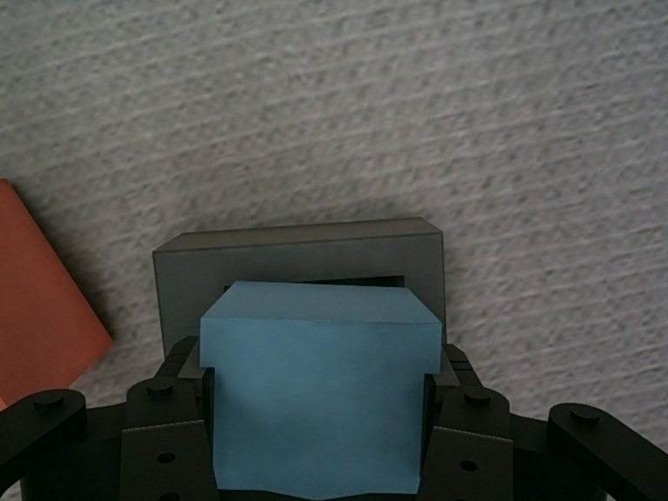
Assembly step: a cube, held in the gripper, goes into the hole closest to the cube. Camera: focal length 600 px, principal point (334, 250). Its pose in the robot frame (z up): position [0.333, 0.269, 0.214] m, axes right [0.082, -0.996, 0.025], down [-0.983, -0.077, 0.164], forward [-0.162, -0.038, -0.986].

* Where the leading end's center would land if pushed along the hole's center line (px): (319, 363)
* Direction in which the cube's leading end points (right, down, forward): [-0.02, -0.08, 1.00]
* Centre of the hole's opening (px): (320, 367)
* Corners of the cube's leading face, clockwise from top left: (235, 280), (407, 286), (399, 453), (231, 449)
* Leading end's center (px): (319, 368)
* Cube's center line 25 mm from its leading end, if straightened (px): (319, 404)
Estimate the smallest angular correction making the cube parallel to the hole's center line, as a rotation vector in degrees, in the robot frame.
[1, -5, 0]
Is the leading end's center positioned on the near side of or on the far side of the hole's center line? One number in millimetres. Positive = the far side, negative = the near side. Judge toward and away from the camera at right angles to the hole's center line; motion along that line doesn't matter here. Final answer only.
-1
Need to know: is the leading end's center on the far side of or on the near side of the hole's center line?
Near side
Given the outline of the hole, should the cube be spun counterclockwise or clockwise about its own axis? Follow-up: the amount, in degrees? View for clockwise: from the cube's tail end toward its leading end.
6° counterclockwise
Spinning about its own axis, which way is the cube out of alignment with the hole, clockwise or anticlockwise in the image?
It's out clockwise.
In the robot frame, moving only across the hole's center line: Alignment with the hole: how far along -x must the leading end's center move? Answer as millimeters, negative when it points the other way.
1
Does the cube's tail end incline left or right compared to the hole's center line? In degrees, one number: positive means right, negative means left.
0
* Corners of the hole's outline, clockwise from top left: (223, 286), (404, 273), (412, 444), (239, 456)
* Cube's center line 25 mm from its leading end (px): (318, 396)
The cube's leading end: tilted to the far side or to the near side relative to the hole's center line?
Far side
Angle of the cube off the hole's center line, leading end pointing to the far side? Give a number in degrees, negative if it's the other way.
5
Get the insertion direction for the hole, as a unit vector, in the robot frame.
[0.00, 0.00, -1.00]
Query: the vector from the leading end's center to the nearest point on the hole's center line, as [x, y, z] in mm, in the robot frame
[-1.3, -0.4, 0.0]
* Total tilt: 5°
